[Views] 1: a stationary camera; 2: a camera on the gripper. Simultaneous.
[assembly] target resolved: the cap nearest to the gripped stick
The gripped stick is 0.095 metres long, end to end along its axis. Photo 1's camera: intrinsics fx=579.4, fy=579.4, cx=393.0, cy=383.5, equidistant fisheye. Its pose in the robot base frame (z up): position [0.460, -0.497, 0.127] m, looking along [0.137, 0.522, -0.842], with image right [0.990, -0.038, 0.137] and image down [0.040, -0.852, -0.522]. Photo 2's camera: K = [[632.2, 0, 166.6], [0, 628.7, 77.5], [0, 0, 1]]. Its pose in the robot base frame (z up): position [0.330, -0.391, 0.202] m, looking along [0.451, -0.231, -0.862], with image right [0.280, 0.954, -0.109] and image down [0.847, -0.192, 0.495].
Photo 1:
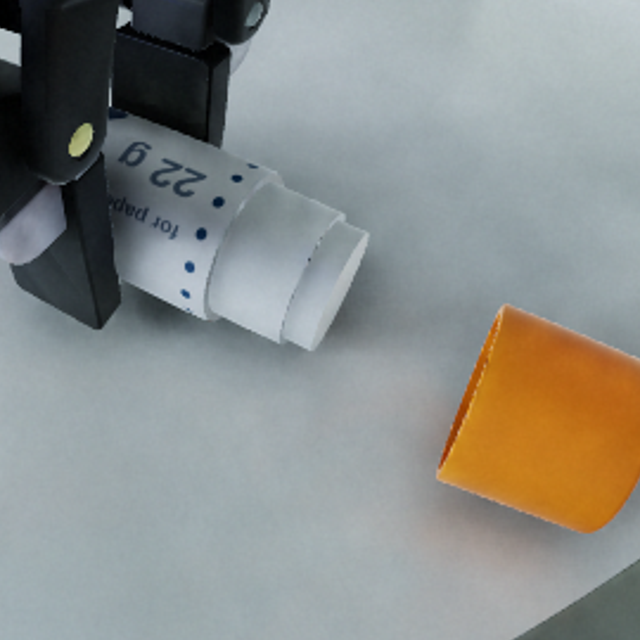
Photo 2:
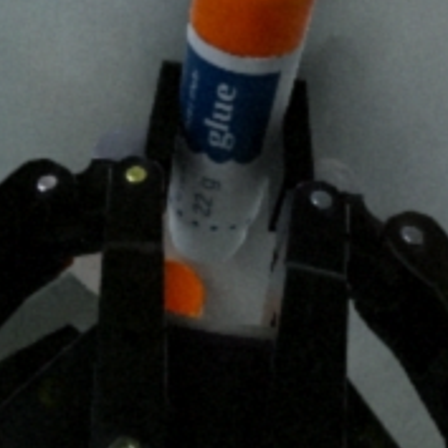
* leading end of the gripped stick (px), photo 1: (340, 292)
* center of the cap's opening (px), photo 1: (469, 390)
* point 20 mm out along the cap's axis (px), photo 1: (343, 341)
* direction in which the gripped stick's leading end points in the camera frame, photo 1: [0.90, 0.43, 0.05]
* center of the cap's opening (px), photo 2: (163, 289)
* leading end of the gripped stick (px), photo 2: (205, 234)
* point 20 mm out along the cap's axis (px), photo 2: (169, 245)
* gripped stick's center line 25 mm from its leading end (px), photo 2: (216, 181)
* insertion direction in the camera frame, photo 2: [-0.11, 0.86, 0.50]
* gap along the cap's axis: 24.9 mm
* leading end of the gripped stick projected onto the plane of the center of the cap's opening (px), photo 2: (195, 289)
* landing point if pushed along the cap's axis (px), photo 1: (484, 346)
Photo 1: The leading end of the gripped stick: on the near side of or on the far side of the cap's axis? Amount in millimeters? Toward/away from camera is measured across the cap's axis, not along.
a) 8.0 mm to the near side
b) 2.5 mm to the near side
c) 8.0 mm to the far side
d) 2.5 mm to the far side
c
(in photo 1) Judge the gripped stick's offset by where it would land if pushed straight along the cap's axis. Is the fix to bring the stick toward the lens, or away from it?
Toward the lens, 8.0 mm.
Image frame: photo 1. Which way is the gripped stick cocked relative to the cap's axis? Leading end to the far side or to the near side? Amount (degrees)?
7 degrees to the far side
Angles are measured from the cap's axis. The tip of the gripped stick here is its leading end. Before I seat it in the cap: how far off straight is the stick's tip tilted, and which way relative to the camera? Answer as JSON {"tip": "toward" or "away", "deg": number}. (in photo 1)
{"tip": "away", "deg": 7}
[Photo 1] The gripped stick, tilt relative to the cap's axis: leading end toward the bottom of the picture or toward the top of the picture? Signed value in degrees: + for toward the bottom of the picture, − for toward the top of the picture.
5
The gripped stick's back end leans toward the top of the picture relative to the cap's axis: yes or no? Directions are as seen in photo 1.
yes
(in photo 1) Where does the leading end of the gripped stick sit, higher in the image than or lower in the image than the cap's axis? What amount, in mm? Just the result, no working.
7.1 mm higher
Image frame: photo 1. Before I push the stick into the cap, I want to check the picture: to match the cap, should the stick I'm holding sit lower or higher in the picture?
lower
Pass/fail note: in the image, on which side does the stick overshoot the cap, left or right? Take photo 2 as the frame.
Right
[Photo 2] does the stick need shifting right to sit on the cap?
no
